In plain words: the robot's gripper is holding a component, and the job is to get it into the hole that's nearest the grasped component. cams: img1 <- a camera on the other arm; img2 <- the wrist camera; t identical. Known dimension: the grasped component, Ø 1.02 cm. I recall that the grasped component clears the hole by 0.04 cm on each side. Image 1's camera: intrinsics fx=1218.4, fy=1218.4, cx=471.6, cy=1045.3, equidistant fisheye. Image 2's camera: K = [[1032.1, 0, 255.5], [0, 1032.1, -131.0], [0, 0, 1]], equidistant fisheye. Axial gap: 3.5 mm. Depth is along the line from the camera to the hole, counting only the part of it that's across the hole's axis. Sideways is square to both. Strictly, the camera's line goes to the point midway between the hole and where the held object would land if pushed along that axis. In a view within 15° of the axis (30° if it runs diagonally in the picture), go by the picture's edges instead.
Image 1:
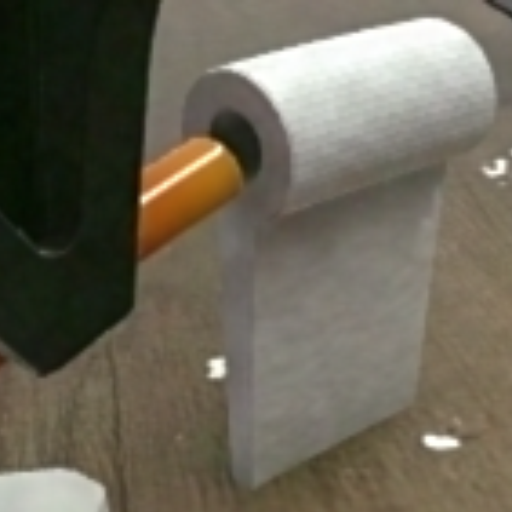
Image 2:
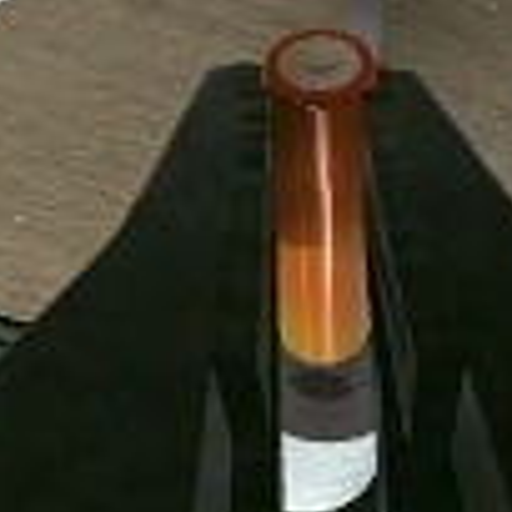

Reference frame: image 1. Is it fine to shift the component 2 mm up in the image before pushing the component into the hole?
Not yet. Swing the component's rear end 12 degrees up in the image, pivoting on its leading end. Then make that move, and guide it straight in.

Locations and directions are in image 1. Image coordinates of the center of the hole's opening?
[234, 147]

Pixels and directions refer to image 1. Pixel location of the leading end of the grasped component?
[216, 167]

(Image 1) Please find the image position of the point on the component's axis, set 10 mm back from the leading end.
[160, 203]

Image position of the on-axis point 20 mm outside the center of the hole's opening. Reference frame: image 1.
[107, 192]

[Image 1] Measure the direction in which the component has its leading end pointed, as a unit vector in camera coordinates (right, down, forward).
[0.60, -0.76, 0.24]

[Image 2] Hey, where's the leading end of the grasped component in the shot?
[323, 331]

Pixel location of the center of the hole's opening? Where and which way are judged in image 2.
[325, 356]

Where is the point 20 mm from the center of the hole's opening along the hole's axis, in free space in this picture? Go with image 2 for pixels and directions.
[340, 287]

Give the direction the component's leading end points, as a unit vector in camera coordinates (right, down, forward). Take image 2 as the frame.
[0.05, 0.86, 0.51]

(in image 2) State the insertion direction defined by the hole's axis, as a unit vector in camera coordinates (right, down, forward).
[-0.02, 0.75, 0.67]

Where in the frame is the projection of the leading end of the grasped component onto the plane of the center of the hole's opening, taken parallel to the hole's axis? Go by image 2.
[321, 342]

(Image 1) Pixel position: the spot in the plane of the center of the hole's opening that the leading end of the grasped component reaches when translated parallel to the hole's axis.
[237, 160]

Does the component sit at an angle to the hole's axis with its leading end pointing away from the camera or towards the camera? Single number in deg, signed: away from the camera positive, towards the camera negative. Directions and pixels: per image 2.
-10

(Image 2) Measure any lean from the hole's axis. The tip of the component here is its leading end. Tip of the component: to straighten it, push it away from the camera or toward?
Away
